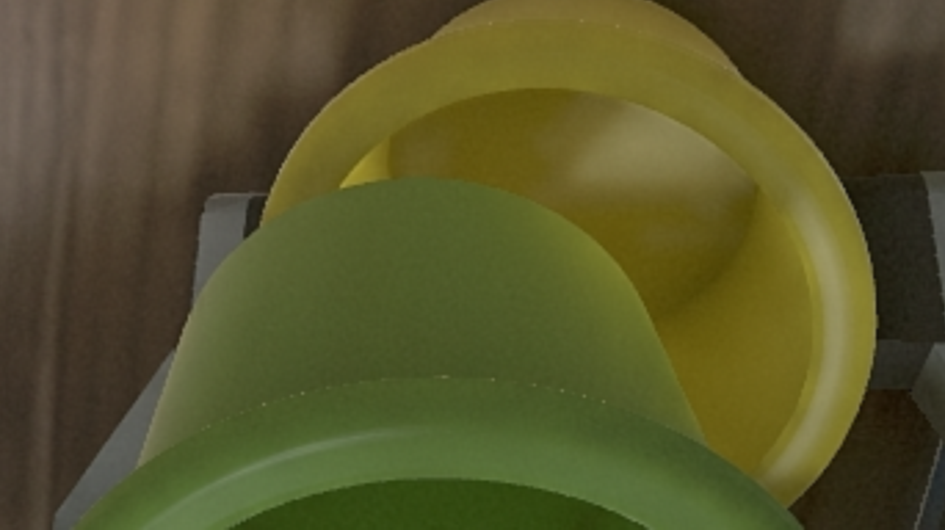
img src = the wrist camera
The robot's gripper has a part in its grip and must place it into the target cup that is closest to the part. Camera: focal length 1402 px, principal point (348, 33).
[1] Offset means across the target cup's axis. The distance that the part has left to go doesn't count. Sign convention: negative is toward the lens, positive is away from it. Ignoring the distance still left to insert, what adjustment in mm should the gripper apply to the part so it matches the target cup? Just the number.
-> -1.9
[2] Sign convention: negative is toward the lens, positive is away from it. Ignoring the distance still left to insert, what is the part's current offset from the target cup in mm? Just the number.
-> 1.9
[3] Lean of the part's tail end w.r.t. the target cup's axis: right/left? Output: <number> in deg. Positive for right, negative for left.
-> 10.4
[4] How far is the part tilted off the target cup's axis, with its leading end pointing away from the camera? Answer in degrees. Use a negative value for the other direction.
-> -1.5
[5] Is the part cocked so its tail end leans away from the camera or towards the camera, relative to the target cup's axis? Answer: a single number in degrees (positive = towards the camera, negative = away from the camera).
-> -1.5
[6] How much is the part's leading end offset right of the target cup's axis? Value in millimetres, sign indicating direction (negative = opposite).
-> -9.9
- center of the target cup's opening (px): (549, 325)
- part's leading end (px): (417, 391)
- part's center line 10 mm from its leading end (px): (420, 470)
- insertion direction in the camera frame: [0.19, -0.30, 0.93]
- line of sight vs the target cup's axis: 29.6 deg
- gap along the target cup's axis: 11.8 mm
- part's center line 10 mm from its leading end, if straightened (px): (397, 463)
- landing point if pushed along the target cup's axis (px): (436, 319)
